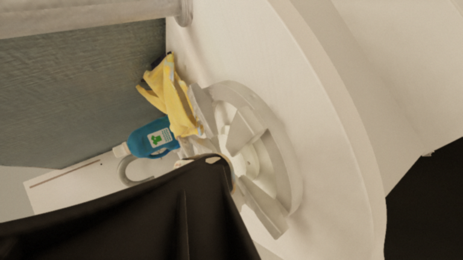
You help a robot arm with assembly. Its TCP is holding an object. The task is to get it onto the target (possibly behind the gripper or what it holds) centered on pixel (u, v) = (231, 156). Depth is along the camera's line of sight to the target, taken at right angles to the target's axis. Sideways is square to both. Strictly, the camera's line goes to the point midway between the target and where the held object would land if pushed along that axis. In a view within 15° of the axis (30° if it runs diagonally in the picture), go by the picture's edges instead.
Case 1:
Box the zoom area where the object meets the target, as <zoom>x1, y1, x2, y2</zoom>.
<zoom>170, 70, 330, 230</zoom>
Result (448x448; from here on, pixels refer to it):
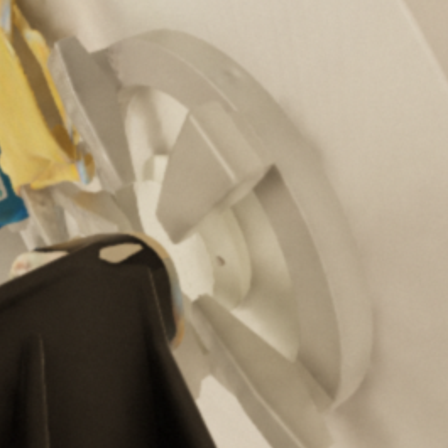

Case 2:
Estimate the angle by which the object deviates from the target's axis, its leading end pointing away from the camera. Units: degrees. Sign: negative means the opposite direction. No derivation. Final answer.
28

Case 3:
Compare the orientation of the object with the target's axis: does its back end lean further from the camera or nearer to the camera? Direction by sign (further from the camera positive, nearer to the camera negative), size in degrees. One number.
-28

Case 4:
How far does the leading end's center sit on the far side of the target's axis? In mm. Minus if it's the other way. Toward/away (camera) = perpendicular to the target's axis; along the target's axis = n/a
-29.1

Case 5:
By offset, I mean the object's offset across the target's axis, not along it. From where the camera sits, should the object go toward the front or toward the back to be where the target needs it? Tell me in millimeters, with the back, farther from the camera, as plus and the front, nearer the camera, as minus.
+29.1 mm
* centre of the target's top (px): x=172, y=242
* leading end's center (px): x=137, y=290
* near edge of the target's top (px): x=195, y=227
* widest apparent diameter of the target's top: 136 px
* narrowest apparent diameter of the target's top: 48 px
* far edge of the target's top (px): x=153, y=253
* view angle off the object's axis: 47 degrees
